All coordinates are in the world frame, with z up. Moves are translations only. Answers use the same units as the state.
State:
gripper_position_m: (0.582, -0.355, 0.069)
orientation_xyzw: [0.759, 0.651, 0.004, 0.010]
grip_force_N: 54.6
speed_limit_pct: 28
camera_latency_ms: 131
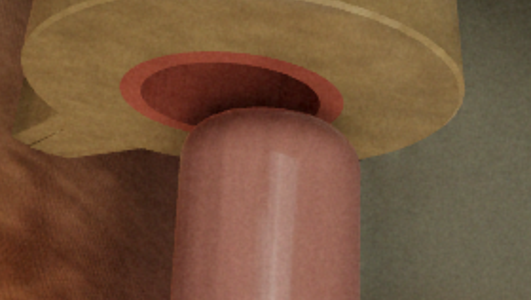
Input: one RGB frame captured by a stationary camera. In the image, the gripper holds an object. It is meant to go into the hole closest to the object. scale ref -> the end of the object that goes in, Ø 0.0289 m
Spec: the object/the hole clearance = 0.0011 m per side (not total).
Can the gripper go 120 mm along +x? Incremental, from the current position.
(0.120, 0.000, 0.000)
